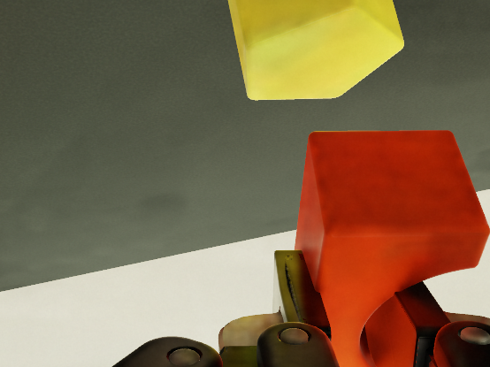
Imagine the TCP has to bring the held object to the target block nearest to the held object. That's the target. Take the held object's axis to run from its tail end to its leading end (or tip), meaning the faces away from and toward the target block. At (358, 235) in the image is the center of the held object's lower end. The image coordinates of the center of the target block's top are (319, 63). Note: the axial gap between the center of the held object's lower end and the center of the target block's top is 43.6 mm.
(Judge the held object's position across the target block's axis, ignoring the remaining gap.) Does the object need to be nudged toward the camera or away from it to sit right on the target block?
Toward it
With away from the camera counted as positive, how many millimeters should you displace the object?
-3.2 mm
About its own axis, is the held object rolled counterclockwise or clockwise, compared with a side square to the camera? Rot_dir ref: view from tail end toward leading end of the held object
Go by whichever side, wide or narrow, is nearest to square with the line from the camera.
clockwise
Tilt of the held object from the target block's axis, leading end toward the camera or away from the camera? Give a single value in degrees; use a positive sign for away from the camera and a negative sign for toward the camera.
+27.2
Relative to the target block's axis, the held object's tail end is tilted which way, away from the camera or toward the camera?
toward
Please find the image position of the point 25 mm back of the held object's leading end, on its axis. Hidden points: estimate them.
(377, 320)
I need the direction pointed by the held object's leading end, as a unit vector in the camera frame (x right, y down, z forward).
[-0.01, -0.72, 0.69]
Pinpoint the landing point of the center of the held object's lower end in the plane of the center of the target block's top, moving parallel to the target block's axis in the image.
(321, 69)
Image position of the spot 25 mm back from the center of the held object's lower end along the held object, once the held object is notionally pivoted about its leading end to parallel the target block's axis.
(382, 341)
